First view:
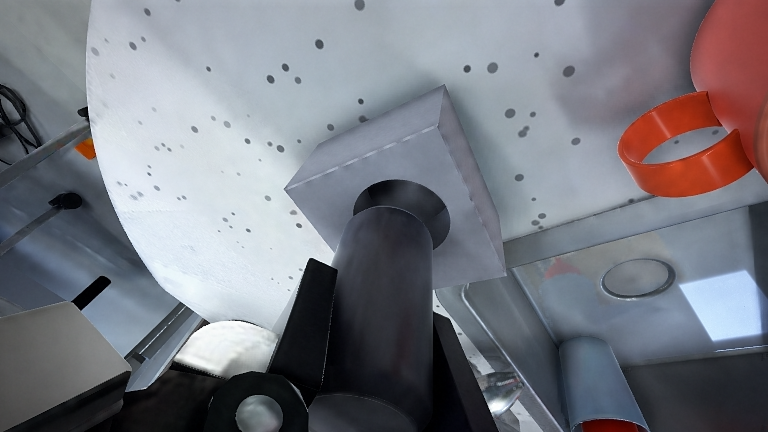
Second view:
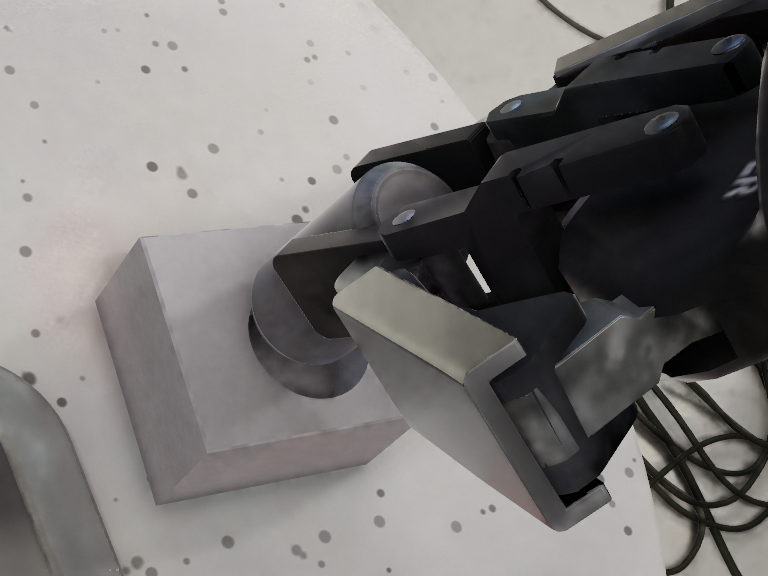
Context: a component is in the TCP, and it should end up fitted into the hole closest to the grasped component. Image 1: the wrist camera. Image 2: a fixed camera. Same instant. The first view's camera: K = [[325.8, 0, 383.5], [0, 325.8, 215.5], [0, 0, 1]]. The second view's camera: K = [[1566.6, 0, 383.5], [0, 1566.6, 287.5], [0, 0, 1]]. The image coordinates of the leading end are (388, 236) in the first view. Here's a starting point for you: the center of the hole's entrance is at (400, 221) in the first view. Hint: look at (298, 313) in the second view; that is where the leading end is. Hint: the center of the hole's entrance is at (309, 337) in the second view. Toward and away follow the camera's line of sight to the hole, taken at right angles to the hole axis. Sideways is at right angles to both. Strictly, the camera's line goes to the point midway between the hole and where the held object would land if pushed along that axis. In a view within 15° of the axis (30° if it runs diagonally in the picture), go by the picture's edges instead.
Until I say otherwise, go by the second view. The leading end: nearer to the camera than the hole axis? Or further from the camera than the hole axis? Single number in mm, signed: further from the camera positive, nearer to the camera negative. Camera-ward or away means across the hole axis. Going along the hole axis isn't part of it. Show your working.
The second view: leading end at (298, 313), hole at (309, 337)
The first view: leading end at (388, 236), hole at (400, 221)
Let g be the gap along the axis, d the offset away from the second view's camera, and s the offset to the right in the second view
s ≈ -5.6 mm
In the second view it looks 2.2 mm out along the axis: 0.59 g + 0.81 d + 0.01 s = 2.2
In the first view it looks 5.6 mm out along the axis: 0.65 g - 0.26 d - 0.72 s = 5.6
Solving: g = 2.7 mm, d = 0.8 mm
So: 0.8
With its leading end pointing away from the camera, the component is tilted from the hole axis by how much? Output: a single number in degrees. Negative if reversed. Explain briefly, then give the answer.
Leading end at (298, 313)
10 mm back along its center line: (319, 297)
If it were straight, that would be at (317, 293)
The difference has a component of 1.1 px nearer to the camera
At about 3.54 px/mm, that's 1.1 / 3.54 = 0.3 mm
Its back end leans asin(0.3 / 10) = 2° that way, so its leading end points further from the camera
So: 2
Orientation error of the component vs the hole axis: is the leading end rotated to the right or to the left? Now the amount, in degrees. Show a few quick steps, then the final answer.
Leading end at (298, 313)
10 mm back along its center line: (319, 297)
If it were straight, that would be at (317, 293)
The difference has a component of 3.9 px to the right
At about 4.48 px/mm, that's 3.9 / 4.48 = 0.9 mm
Its back end leans asin(0.9 / 10) = 5° that way, so its leading end points to the left
So: 5° left
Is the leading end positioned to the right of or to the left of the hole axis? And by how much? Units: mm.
5.6 mm left
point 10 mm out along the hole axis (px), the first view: (395, 243)
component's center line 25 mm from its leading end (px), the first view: (377, 298)
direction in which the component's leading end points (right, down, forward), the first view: [0.12, -0.57, 0.81]
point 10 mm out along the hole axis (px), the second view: (328, 318)
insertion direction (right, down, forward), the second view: [-0.45, 0.45, 0.77]
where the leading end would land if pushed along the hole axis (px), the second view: (294, 318)
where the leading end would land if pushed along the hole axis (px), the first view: (389, 230)
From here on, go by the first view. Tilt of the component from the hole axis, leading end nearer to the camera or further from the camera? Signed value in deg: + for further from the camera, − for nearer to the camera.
4
